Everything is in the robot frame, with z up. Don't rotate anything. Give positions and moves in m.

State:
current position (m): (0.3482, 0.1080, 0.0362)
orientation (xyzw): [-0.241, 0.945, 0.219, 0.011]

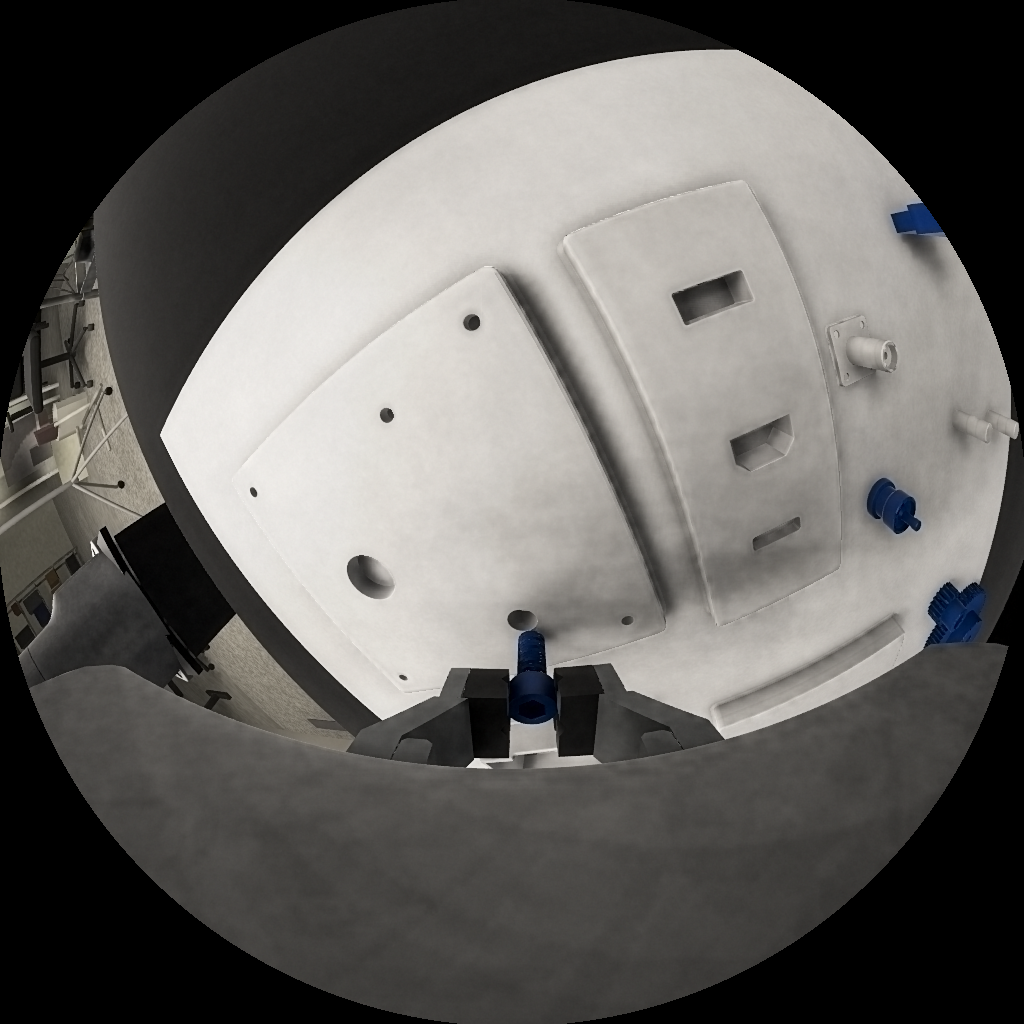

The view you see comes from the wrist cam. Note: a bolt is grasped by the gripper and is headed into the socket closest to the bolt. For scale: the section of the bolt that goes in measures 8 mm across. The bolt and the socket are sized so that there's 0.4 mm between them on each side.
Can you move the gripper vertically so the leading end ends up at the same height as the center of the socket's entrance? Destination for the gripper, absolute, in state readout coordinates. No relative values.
(0.3482, 0.1080, 0.0336)
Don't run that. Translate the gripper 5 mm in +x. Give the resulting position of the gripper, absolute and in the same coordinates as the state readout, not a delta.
(0.3532, 0.1080, 0.0362)
